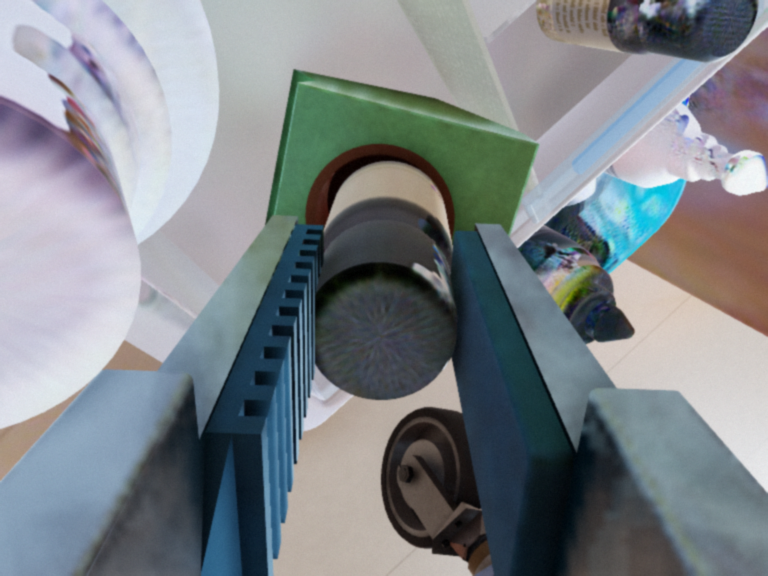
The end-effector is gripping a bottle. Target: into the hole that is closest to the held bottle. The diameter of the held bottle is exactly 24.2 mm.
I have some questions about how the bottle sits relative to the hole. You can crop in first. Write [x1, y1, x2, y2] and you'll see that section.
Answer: [230, 90, 520, 380]
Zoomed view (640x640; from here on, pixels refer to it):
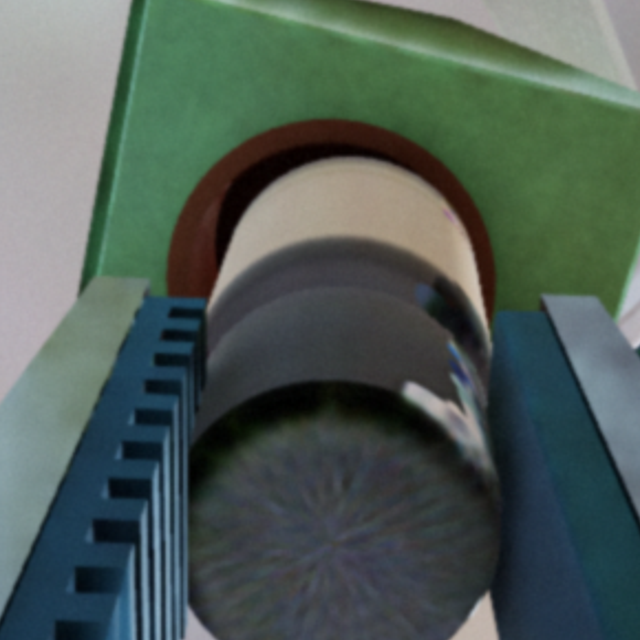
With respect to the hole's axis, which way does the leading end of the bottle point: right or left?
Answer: Left
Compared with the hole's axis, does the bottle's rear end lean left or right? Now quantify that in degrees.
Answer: Right, 2 degrees
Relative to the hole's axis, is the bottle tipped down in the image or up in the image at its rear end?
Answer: Down
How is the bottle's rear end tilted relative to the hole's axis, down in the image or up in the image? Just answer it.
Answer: Down
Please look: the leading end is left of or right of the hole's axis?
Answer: Right
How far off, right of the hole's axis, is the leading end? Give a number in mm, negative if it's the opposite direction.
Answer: 2.2
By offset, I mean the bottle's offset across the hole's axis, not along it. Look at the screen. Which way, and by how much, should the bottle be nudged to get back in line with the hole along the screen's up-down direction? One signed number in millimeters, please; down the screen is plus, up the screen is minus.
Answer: +1.6 mm
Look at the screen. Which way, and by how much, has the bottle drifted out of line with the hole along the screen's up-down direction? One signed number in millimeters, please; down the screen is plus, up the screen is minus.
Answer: -1.6 mm
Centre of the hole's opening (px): (330, 287)
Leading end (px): (350, 278)
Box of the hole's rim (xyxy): [189, 142, 473, 421]
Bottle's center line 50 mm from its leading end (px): (334, 488)
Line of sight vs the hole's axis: 14 degrees
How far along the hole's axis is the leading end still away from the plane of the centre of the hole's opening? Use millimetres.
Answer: Hard to tell when looking along the axis: roughly 0 to 8 mm. A look from the side would settle it.
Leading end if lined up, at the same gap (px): (328, 293)
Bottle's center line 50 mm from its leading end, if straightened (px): (308, 460)
